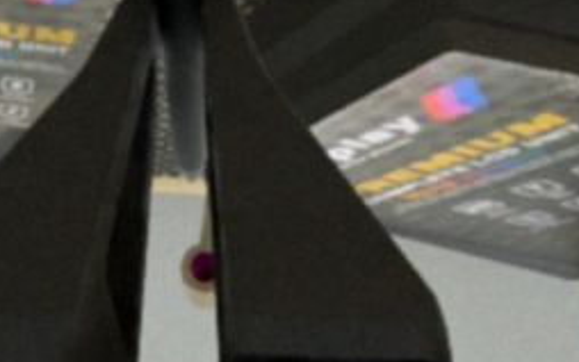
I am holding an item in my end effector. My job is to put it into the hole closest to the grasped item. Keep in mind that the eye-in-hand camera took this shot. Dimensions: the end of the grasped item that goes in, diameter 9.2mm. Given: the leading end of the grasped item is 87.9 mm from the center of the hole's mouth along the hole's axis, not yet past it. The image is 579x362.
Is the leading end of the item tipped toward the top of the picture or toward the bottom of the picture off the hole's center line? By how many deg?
1 degree up
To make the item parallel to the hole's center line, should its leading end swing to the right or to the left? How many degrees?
1 degree right
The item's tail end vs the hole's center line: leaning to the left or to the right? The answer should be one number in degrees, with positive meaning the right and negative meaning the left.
1
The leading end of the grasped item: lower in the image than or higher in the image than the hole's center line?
Higher
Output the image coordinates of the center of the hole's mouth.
(205, 267)
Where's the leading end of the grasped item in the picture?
(191, 181)
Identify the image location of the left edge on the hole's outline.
(191, 267)
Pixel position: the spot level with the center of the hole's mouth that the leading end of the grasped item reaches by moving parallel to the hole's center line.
(199, 260)
